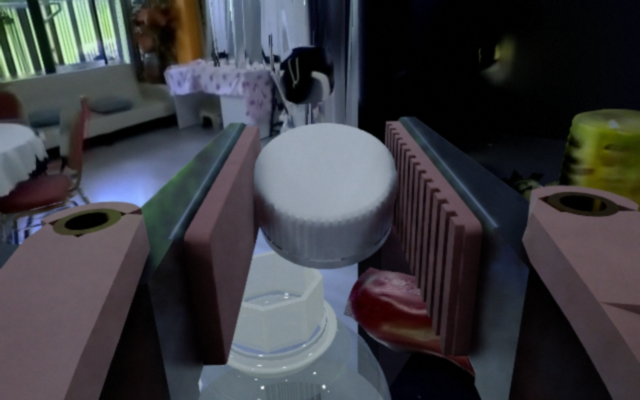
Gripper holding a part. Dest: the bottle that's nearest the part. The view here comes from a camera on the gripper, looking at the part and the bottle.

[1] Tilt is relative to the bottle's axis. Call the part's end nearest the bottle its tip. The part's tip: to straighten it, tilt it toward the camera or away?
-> Toward, by 23°.
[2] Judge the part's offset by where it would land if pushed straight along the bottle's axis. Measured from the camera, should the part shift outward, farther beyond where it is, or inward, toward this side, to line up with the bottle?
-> Inward
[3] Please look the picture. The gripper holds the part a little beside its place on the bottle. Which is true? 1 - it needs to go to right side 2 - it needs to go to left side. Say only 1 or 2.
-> 2
